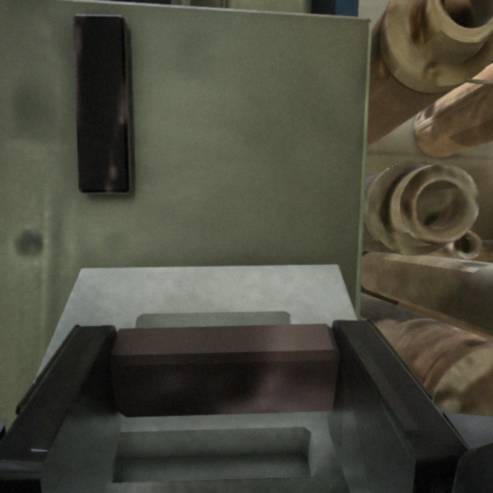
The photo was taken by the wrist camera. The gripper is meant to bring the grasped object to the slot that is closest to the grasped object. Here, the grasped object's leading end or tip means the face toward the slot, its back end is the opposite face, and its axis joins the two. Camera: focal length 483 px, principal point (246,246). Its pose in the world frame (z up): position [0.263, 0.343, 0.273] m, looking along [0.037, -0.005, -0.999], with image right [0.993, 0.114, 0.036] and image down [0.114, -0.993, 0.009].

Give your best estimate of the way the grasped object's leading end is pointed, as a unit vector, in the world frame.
[0.12, -0.86, -0.49]
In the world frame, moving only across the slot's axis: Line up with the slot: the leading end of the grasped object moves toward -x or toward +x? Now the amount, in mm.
-x, 3.3 mm
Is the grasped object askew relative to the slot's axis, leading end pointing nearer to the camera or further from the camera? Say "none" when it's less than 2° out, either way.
nearer
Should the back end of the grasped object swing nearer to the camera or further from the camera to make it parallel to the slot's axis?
nearer
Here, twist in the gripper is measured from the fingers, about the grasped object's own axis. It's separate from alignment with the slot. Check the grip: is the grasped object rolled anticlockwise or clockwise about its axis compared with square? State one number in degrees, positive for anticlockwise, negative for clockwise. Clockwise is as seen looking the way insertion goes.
-0.5
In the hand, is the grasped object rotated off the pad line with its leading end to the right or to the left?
right
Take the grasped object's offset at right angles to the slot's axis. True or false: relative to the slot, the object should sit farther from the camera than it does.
False
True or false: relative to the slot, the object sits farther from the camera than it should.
True
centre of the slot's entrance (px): (211,453)
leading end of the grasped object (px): (228,399)
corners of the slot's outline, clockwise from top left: (111,432), (310,426), (319,476), (100,483)
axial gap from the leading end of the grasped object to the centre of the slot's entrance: 13.6 mm
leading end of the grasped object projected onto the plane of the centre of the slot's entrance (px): (228,445)
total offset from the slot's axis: 3.8 mm
